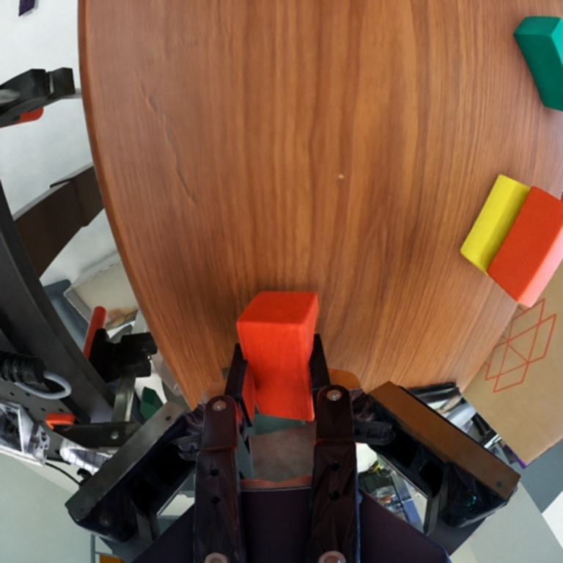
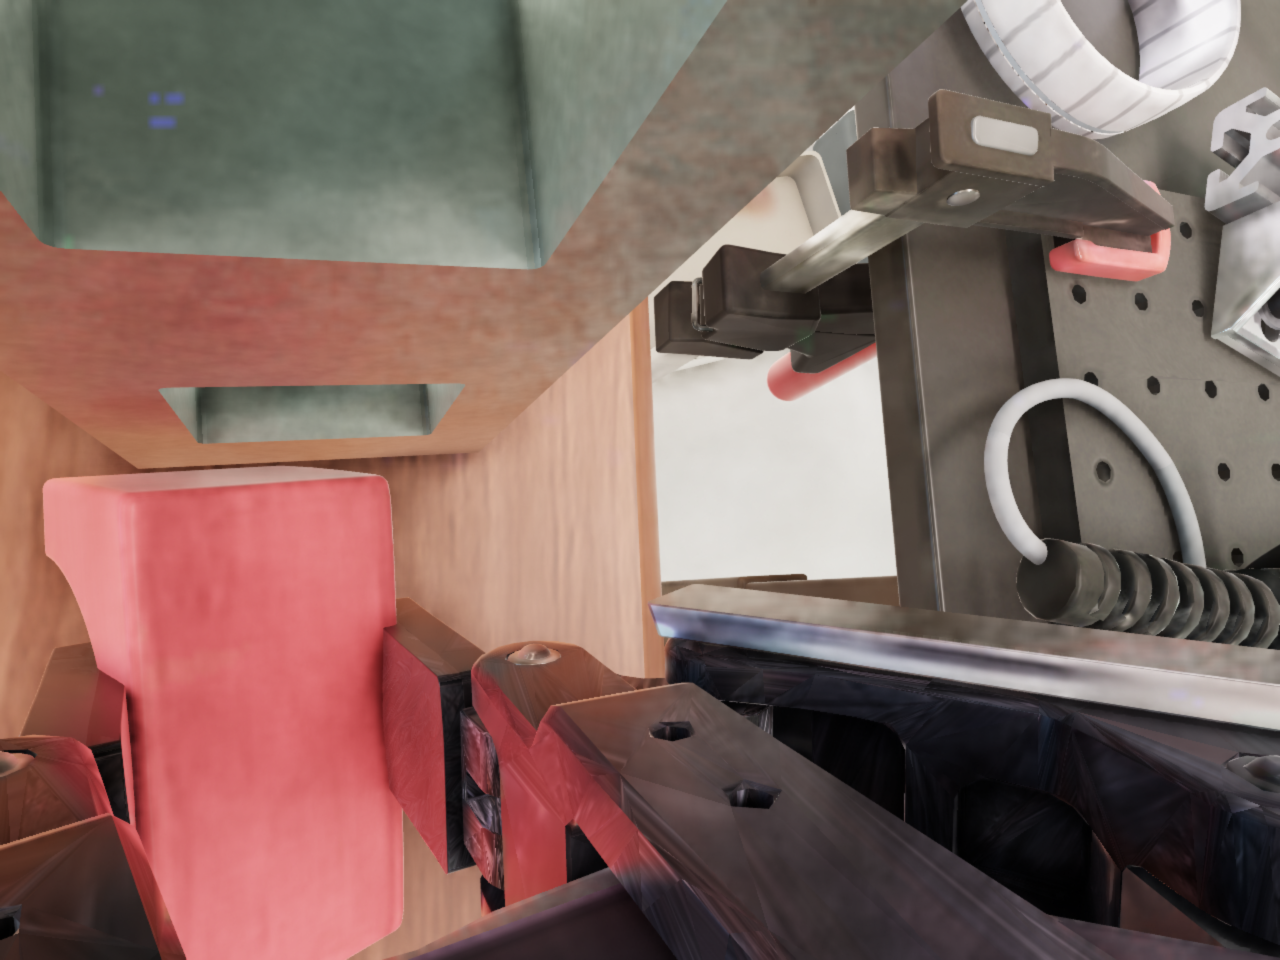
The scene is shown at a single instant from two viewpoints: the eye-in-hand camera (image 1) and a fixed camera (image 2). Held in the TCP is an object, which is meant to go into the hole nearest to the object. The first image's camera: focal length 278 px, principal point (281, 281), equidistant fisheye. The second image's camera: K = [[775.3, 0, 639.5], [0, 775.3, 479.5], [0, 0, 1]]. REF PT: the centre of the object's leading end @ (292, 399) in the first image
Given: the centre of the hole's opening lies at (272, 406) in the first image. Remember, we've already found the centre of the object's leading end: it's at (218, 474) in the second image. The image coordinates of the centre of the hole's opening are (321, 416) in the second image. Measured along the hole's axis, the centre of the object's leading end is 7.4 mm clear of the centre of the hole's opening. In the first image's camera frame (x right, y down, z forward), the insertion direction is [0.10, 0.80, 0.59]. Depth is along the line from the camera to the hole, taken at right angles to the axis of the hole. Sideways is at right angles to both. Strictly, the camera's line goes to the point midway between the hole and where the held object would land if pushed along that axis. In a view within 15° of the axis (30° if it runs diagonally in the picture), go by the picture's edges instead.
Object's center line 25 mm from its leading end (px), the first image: (287, 366)
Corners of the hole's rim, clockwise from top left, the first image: (241, 389), (293, 378), (306, 424), (248, 436)
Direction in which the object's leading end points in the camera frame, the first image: [0.12, 0.91, 0.40]
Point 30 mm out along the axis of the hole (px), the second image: (337, 647)
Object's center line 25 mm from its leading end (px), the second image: (229, 675)
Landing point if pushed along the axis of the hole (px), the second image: (215, 414)
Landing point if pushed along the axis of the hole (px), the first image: (293, 405)
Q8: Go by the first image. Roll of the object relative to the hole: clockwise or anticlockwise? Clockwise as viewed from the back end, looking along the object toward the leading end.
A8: Clockwise
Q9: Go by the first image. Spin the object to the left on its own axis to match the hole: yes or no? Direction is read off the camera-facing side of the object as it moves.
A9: No
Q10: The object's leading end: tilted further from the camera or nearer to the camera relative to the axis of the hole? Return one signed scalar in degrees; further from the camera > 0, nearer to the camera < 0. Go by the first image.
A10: -13
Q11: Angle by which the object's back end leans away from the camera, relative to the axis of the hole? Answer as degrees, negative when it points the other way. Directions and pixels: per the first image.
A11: 13
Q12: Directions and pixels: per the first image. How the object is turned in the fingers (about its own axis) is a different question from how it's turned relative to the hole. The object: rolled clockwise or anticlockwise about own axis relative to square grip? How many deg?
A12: 17° clockwise
